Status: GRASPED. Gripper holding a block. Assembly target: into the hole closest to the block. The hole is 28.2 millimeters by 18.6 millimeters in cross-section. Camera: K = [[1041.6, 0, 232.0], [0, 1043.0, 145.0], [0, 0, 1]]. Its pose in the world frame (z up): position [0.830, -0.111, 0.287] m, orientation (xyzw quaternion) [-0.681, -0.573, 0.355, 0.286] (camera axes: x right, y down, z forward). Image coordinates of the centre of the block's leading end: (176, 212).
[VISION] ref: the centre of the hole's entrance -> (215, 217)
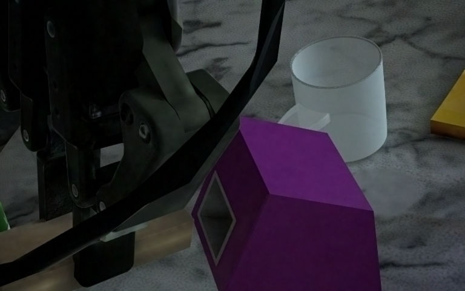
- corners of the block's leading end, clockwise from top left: (162, 178), (195, 219), (190, 247), (158, 206)
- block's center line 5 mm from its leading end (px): (164, 216)
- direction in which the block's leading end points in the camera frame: [0.83, -0.27, 0.48]
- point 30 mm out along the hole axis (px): (141, 206)
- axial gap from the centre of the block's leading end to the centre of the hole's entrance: 16 mm
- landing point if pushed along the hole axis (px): (215, 218)
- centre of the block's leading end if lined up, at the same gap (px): (176, 211)

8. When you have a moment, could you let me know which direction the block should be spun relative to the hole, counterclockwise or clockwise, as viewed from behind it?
Counterclockwise

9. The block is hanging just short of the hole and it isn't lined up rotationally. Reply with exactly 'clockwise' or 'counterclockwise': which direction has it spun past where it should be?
clockwise

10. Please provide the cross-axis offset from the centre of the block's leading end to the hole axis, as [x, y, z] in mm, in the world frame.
[-0.7, 0.0, 0.2]

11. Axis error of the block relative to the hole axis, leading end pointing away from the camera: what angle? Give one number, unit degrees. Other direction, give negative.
+7

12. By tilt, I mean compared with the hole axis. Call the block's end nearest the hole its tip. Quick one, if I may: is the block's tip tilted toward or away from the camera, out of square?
Away

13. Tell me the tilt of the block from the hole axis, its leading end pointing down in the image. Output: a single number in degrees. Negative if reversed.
-25

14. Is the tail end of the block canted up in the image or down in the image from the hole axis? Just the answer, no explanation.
down

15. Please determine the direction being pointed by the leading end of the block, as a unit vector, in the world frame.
[-0.47, 0.86, -0.20]
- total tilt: 26 deg
